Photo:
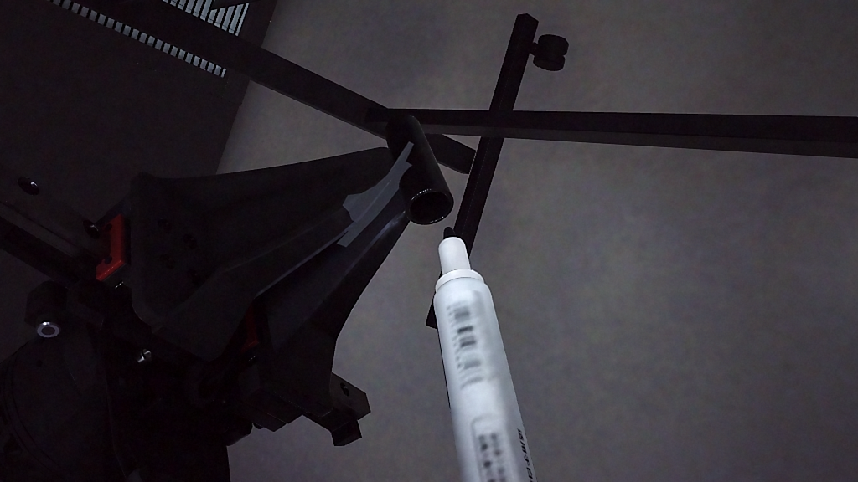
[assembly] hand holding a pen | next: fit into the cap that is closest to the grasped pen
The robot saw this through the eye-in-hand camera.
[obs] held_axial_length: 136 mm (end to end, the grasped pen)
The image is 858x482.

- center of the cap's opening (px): [430, 207]
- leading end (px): [447, 228]
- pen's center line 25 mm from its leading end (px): [460, 292]
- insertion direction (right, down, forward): [-0.25, -0.71, 0.66]
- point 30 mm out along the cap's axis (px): [459, 286]
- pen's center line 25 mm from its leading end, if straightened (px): [473, 295]
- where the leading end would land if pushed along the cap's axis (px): [441, 210]
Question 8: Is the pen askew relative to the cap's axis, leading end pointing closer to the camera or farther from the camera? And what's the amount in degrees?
6° farther
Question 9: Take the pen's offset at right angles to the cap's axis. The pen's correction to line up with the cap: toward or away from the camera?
Toward
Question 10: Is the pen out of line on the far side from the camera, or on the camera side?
On the far side from the camera, 2.8 mm.
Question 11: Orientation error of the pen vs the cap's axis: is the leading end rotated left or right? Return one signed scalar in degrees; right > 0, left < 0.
6
